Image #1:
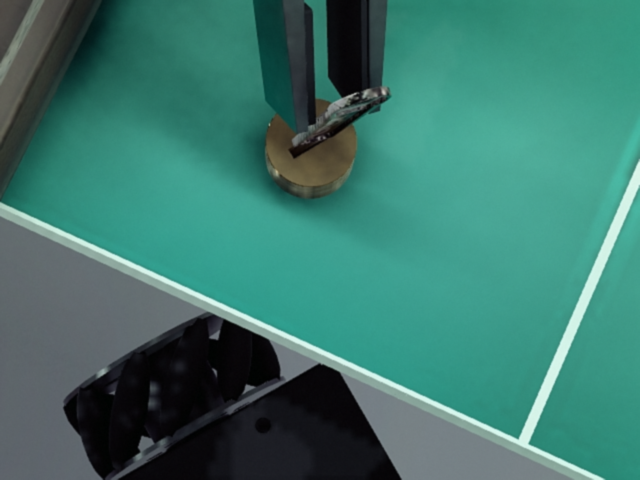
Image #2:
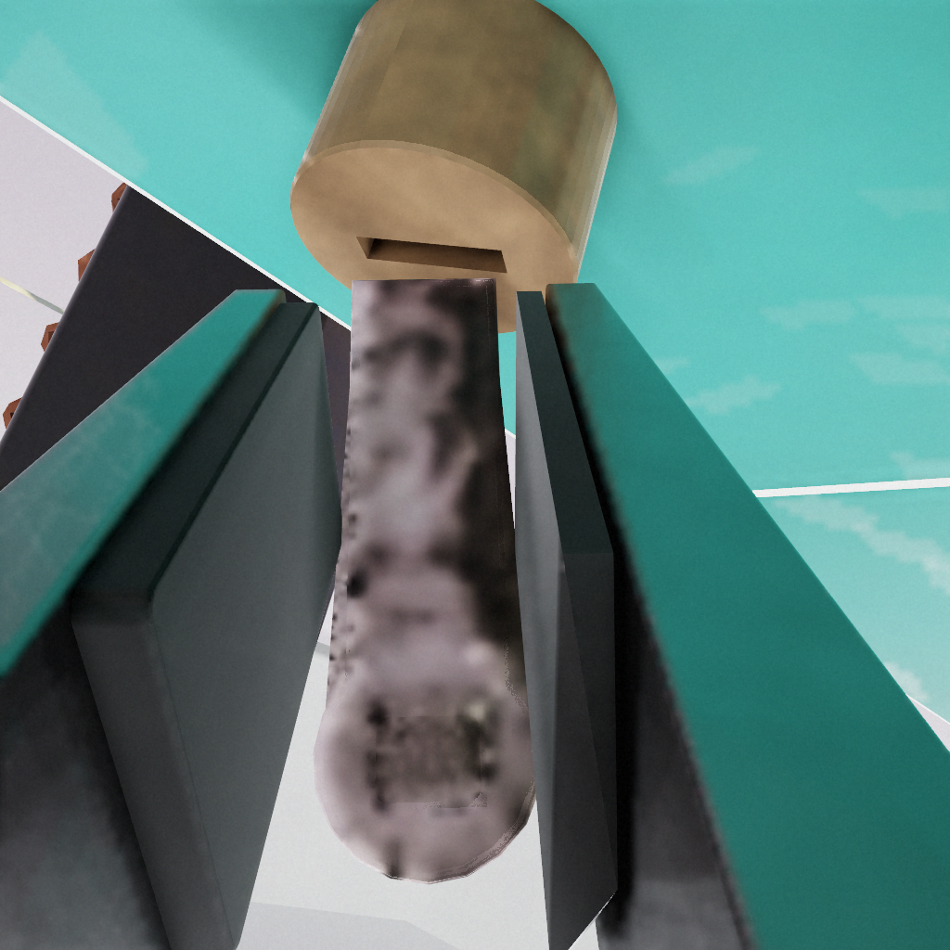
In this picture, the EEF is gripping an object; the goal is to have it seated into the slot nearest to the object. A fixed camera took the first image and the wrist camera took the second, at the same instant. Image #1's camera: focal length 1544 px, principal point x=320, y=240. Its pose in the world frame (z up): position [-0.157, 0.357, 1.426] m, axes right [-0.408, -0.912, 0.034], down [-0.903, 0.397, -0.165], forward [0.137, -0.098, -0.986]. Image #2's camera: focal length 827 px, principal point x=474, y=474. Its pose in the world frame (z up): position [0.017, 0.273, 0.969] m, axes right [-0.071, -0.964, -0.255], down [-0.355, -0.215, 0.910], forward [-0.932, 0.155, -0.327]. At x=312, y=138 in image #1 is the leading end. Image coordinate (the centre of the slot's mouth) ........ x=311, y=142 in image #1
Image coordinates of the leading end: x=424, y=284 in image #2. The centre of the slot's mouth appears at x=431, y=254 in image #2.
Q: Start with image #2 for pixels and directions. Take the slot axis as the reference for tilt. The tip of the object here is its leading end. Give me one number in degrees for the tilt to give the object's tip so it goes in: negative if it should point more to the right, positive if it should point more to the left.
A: -17°

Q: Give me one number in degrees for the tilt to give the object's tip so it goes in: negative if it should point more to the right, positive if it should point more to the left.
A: -17°

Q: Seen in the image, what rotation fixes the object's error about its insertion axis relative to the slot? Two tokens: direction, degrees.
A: anticlockwise 13

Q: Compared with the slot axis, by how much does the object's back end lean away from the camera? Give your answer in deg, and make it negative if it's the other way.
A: 1

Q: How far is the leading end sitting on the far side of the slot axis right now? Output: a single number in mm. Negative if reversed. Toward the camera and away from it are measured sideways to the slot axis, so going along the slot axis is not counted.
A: -0.4
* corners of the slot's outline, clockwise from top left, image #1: x=288, y=149, x=328, y=125, x=334, y=134, x=293, y=158
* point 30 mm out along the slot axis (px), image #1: x=314, y=120
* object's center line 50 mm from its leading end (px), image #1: x=364, y=98
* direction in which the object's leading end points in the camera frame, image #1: [-0.32, 0.18, 0.93]
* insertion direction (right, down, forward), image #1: [-0.03, 0.16, 0.99]
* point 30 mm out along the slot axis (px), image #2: x=342, y=521
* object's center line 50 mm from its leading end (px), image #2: x=428, y=806
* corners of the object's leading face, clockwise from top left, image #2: x=351, y=278, x=496, y=276, x=495, y=290, x=355, y=292
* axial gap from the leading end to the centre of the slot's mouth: 3.8 mm
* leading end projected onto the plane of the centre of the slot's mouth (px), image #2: x=434, y=254
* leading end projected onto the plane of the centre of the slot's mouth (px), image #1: x=312, y=140

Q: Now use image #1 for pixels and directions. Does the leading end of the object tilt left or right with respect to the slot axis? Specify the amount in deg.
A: left, 17 deg

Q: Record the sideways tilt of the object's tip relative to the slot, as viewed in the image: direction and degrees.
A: Left, 17°
